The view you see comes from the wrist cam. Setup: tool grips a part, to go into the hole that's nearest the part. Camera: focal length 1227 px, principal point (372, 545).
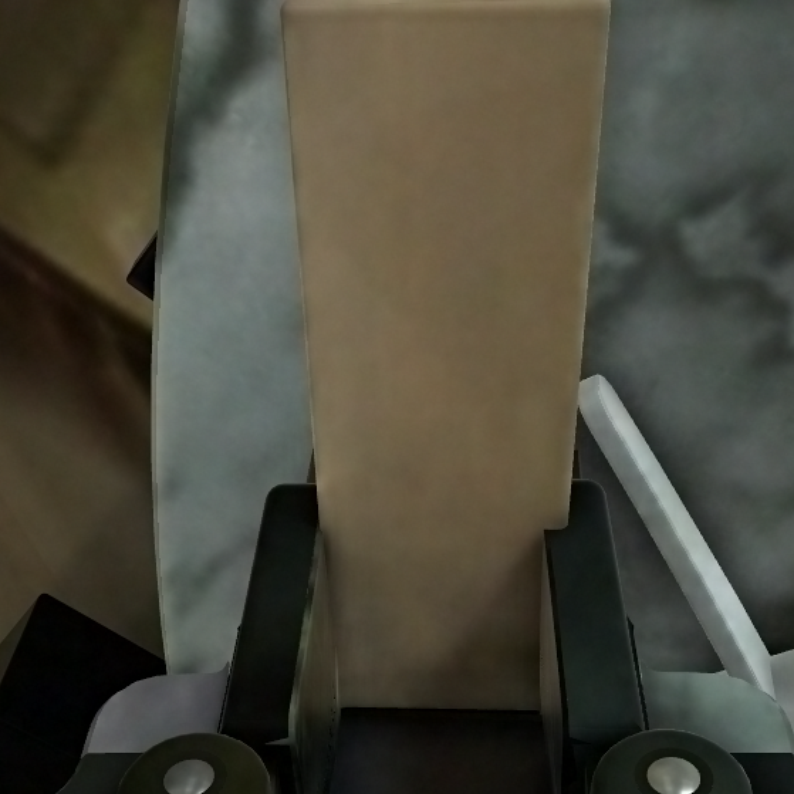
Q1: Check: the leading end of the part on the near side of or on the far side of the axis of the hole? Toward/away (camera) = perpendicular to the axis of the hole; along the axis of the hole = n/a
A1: Near side

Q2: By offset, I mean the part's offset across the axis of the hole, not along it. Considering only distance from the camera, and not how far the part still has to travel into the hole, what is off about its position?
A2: It is too close to the camera

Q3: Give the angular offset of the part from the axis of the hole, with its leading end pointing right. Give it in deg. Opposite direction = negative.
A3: 0

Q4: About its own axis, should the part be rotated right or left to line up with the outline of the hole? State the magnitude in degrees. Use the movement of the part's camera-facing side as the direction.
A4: 1° left

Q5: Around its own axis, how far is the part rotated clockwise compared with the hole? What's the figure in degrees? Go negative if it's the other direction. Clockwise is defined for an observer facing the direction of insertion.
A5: -1

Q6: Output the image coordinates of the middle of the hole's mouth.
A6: (439, 660)

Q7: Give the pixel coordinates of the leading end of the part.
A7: (443, 664)

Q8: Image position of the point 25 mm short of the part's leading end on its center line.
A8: (443, 492)

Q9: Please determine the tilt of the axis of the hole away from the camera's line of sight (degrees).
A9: 46

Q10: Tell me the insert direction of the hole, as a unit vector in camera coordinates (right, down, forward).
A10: [0.03, 0.78, 0.63]

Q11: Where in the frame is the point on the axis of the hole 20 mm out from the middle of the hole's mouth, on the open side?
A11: (439, 530)

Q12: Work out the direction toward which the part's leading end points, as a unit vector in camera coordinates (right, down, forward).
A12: [0.03, 0.78, 0.63]

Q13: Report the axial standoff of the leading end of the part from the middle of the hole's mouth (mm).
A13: 2.9

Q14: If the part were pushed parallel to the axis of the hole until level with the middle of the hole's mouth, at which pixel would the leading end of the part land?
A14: (442, 682)
